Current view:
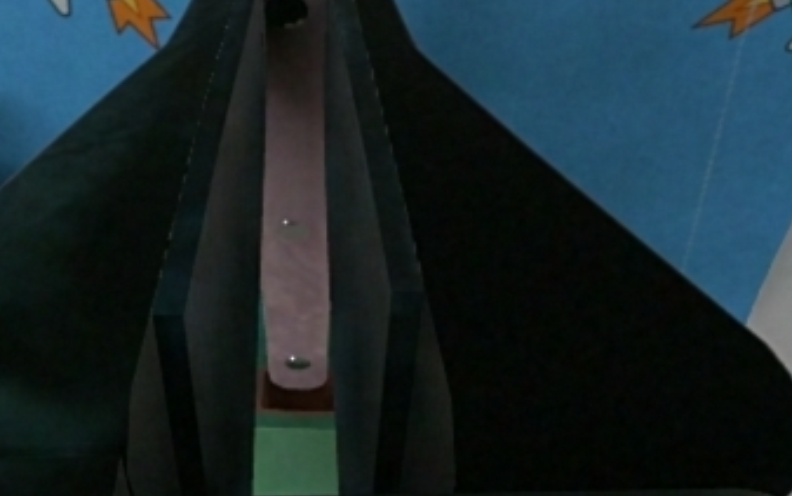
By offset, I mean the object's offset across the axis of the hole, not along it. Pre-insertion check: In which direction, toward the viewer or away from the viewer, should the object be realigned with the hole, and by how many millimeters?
Toward the viewer, 1.6 mm

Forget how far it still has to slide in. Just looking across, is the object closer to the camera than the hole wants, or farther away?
farther away

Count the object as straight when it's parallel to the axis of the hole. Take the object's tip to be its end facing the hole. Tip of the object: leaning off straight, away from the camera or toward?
Away

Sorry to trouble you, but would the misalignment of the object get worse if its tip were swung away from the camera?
Yes

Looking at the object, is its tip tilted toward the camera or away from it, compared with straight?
away
